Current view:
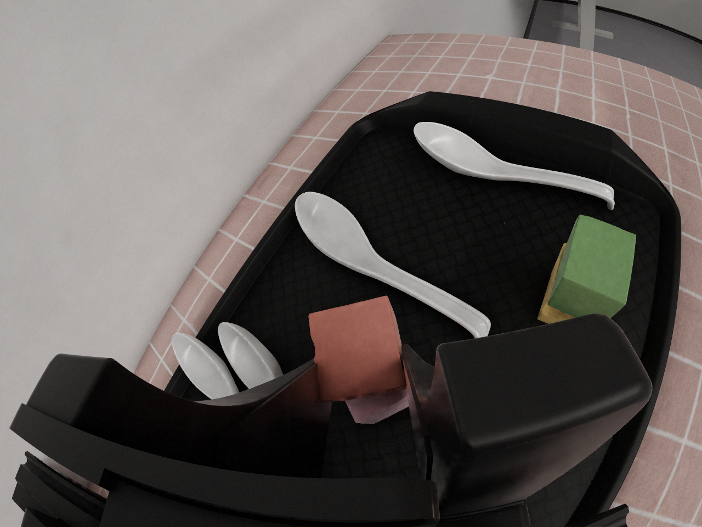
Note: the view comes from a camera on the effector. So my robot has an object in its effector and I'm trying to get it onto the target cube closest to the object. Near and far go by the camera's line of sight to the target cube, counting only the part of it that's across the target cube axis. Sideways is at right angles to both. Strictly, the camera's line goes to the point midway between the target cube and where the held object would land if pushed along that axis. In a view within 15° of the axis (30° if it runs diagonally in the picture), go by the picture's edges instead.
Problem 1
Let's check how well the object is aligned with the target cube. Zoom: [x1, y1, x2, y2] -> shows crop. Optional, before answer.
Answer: [300, 240, 510, 450]
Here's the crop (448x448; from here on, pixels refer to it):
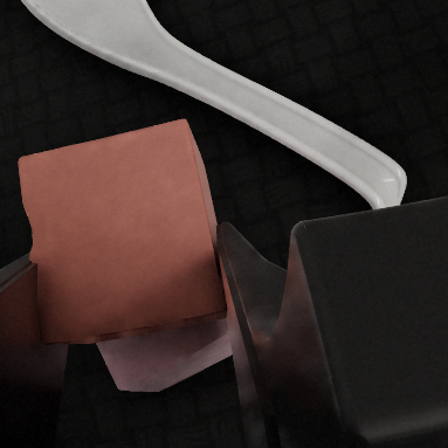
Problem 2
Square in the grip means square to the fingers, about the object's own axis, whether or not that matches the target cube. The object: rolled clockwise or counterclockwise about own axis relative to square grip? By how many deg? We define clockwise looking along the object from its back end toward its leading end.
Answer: counterclockwise, 6°
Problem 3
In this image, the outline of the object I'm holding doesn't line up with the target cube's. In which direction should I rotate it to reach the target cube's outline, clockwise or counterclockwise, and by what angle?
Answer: Counterclockwise, 17°.
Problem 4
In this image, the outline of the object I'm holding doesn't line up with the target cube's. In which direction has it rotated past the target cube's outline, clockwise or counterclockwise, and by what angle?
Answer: Clockwise, 17°.
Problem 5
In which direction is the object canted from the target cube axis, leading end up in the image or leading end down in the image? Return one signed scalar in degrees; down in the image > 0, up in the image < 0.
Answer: -1
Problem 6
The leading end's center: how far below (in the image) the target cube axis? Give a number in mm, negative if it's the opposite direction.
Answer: -8
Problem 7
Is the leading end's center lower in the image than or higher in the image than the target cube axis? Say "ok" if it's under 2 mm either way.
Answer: higher
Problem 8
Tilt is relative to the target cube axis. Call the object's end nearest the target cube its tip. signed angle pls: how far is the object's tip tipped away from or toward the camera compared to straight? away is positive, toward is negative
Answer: +8°
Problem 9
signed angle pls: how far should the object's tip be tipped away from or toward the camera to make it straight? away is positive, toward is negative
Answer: -8°
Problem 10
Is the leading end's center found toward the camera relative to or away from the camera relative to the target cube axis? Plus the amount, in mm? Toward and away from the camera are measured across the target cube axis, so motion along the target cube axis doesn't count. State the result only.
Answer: away, 4 mm
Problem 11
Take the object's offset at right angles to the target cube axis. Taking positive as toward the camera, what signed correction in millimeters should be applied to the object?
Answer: +4 mm
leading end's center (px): [146, 252]
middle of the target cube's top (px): [149, 295]
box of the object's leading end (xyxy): [63, 159, 236, 344]
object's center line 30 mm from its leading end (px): [115, 232]
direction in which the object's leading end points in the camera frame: [0.24, 0.41, 0.88]
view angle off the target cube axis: 19°
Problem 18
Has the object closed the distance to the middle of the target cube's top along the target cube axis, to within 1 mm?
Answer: no
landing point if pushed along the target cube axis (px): [155, 257]
